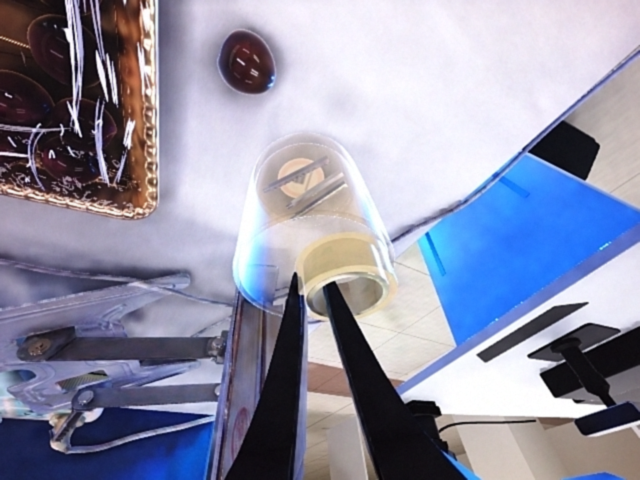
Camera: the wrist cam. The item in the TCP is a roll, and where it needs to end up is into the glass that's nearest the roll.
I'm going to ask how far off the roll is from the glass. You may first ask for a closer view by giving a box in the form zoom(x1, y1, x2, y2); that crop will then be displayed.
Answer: zoom(180, 20, 570, 410)
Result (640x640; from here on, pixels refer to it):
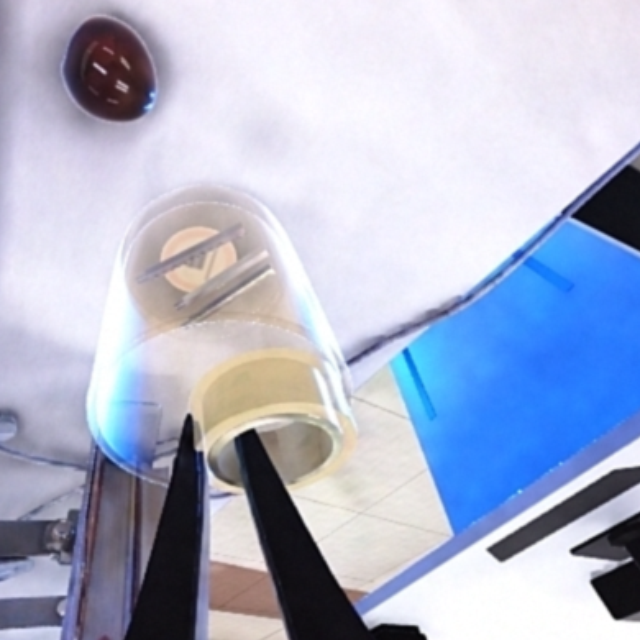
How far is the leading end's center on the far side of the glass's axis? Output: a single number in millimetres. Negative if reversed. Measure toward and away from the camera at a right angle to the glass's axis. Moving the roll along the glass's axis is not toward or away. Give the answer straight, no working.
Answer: -12.5
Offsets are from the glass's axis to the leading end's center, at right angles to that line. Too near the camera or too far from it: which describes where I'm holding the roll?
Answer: Too near the camera.
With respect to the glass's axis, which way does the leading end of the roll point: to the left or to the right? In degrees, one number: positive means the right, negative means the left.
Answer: -1
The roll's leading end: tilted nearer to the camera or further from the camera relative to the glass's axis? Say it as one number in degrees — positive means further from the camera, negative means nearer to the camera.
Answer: -3
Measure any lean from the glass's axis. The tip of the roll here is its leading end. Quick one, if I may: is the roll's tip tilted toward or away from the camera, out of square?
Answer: Toward
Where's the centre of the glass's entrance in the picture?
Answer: (222, 417)
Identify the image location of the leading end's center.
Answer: (263, 401)
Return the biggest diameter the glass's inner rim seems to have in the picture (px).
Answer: 248
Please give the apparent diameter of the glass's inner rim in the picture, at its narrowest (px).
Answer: 161
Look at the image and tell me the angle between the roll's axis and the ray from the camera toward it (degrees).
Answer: 52
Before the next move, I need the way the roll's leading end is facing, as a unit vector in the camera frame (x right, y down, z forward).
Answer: [-0.12, -0.72, 0.69]
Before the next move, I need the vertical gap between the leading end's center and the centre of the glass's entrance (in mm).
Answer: 6.9
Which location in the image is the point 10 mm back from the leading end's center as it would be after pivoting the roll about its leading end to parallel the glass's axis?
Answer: (269, 430)
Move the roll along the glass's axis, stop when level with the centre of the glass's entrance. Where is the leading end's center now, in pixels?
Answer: (260, 383)
